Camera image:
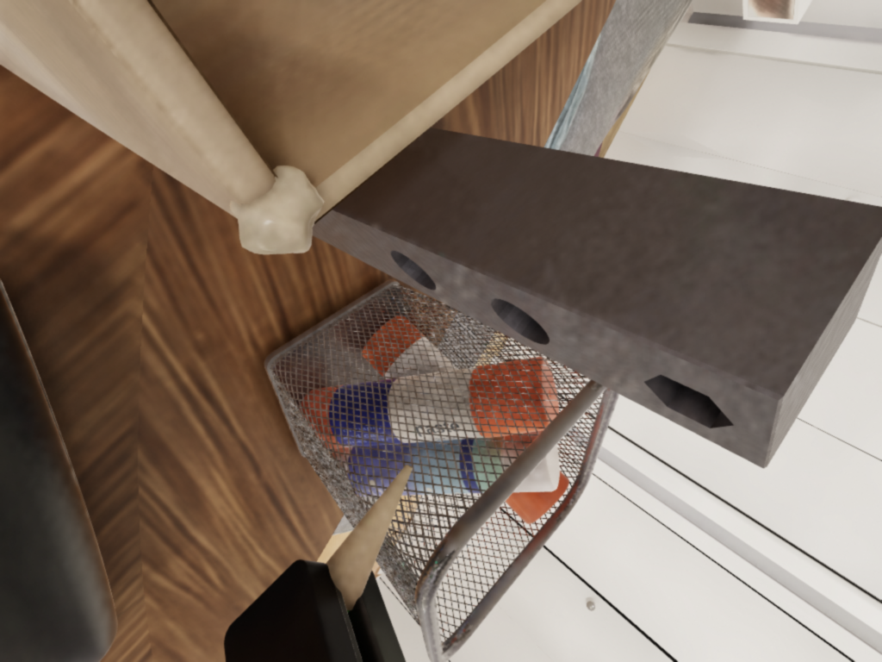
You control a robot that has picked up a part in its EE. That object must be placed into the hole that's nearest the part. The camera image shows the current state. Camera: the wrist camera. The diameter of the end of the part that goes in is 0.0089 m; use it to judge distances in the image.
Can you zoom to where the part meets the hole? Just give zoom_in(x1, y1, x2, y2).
zoom_in(270, 160, 720, 610)
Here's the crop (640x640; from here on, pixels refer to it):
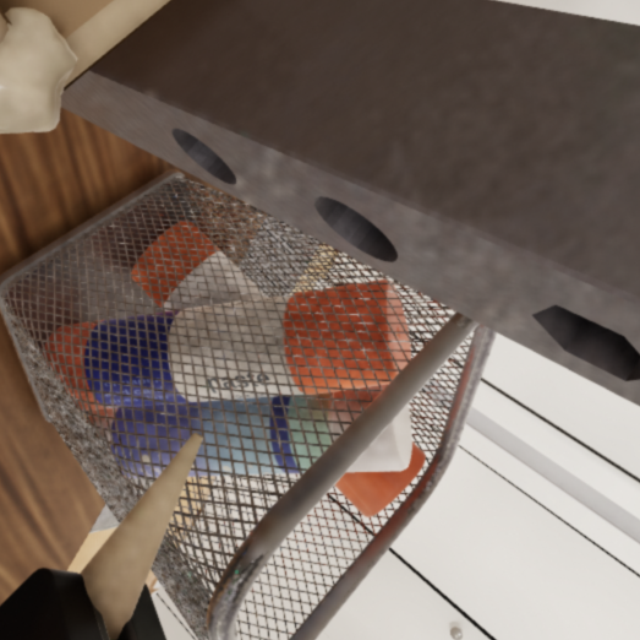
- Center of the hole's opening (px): [354, 229]
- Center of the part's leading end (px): [199, 434]
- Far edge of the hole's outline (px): [346, 240]
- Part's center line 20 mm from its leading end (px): [114, 577]
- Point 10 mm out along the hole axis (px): [310, 288]
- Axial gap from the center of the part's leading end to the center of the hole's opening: 33.4 mm
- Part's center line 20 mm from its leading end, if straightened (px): [96, 569]
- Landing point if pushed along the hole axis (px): [353, 232]
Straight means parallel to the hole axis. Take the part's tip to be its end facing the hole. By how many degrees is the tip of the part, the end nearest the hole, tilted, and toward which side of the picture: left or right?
7° to the left
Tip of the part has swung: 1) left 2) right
1
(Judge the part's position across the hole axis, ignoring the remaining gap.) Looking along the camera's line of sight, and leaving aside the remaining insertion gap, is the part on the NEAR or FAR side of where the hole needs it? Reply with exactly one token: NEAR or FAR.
FAR
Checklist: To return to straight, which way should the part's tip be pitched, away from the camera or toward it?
The tip should be pitched 5° away from the camera.
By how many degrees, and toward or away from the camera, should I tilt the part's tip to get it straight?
5 degrees, away from the camera.
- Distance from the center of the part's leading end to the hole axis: 1.6 mm
